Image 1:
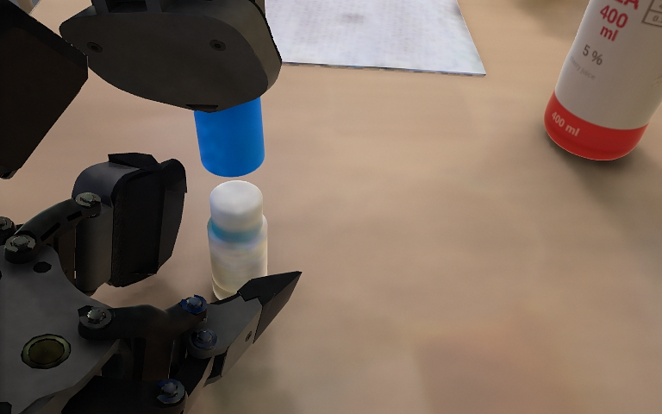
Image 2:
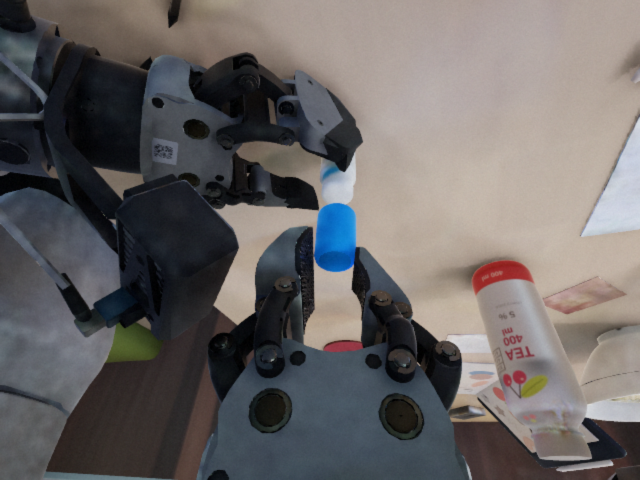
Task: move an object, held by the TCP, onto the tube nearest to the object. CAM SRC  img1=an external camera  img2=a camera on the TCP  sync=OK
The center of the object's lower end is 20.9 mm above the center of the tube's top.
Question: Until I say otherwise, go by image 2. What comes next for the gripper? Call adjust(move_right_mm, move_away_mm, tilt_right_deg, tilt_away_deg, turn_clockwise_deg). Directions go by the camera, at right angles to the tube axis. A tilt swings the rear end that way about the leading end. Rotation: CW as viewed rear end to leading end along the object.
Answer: adjust(-0.1, 0.6, 1, 3, 0)
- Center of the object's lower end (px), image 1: (233, 156)
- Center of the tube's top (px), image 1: (236, 196)
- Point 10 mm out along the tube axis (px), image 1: (235, 178)
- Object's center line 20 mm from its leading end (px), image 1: (228, 113)
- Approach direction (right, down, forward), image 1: [-0.08, 0.71, 0.69]
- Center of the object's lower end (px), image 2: (336, 217)
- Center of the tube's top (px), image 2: (337, 195)
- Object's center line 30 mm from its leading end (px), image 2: (335, 253)
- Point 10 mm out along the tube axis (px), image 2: (336, 206)
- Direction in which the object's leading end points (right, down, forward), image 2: [0.06, -0.74, 0.67]
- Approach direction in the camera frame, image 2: [0.05, -0.77, 0.63]
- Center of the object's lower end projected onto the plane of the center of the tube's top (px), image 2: (337, 195)
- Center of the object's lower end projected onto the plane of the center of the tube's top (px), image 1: (235, 195)
